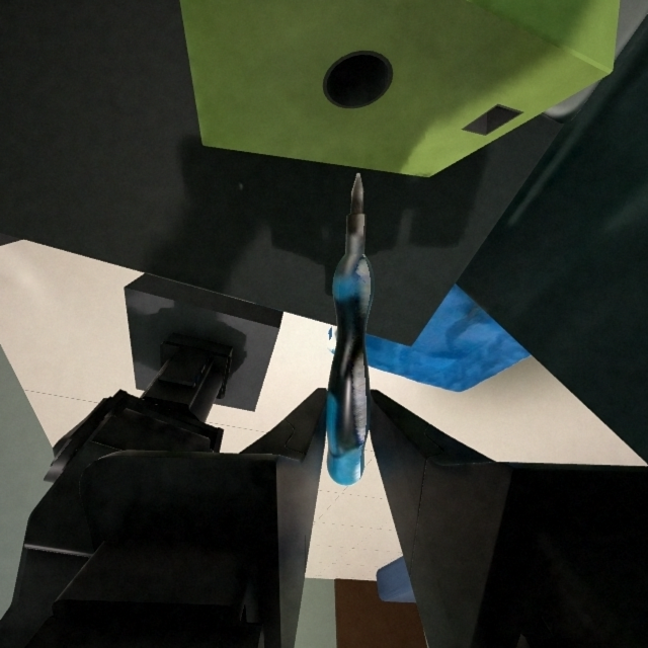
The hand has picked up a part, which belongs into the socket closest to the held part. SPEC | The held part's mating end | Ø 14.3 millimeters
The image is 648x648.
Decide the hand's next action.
Tilt the part's rear end 5.4 degrees right and 10.3 degrees to the near side, pivoting on its leading end. Shift the part 2 mm to the near side. Then slide it straight in.
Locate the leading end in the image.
(358, 173)
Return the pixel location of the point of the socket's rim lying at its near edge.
(356, 55)
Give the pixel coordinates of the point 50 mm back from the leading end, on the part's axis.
(350, 329)
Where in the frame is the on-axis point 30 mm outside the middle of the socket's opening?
(360, 198)
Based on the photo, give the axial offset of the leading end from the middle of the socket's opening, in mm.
22 mm
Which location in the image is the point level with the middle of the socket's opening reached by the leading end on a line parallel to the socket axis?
(355, 89)
